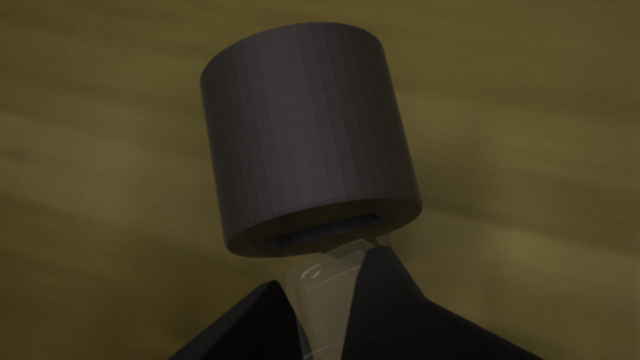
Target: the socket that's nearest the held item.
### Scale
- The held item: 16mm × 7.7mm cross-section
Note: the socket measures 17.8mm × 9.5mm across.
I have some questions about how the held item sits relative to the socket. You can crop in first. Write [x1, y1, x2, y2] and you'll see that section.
[240, 160, 440, 360]
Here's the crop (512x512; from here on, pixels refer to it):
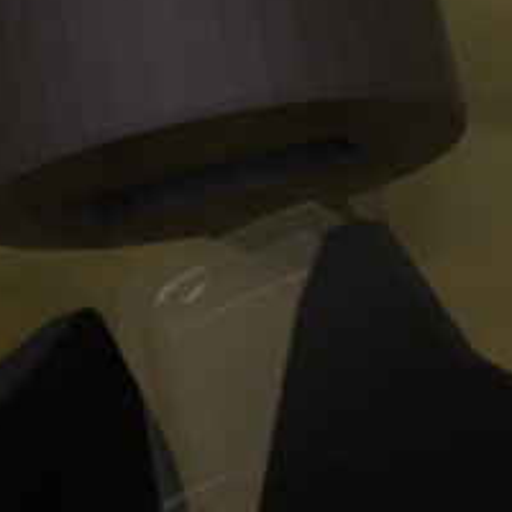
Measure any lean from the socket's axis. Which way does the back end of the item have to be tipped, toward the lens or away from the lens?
Away from the lens
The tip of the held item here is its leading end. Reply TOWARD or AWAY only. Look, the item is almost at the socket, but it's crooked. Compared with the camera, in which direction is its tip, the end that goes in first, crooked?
AWAY
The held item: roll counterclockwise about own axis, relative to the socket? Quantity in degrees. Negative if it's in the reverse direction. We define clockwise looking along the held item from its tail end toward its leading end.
15
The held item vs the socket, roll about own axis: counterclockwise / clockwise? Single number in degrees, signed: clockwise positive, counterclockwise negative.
-15
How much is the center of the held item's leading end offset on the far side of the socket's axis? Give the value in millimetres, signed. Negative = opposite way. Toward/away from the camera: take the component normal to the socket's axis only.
3.7
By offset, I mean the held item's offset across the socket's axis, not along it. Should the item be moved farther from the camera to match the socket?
No
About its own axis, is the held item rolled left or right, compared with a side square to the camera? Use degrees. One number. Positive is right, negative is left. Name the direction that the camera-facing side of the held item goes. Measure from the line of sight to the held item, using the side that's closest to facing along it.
-27
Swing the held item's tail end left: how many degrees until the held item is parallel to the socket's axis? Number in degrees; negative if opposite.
1
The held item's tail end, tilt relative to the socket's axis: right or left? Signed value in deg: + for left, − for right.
-1
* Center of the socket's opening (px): (218, 182)
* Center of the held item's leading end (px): (232, 255)
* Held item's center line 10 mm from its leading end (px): (266, 400)
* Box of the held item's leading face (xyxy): [106, 192, 353, 315]
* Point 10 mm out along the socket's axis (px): (250, 340)
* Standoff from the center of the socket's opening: 4.0 mm
